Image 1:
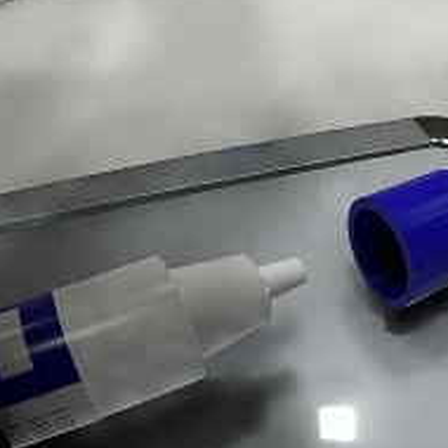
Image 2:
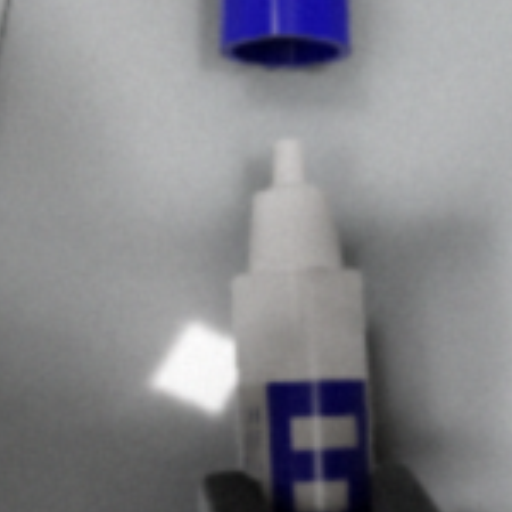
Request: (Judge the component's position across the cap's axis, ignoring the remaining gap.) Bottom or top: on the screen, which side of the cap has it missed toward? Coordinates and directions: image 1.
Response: top
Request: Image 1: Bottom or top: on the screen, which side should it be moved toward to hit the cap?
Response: bottom
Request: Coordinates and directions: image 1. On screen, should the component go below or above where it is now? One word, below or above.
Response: below
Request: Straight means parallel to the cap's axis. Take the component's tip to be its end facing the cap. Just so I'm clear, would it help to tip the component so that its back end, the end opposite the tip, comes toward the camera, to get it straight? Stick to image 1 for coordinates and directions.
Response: No
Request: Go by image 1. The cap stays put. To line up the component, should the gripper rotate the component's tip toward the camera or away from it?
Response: Rotate the tip 4.0° toward the camera.
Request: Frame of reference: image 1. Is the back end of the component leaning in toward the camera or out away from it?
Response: toward
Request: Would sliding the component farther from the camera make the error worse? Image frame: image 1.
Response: No
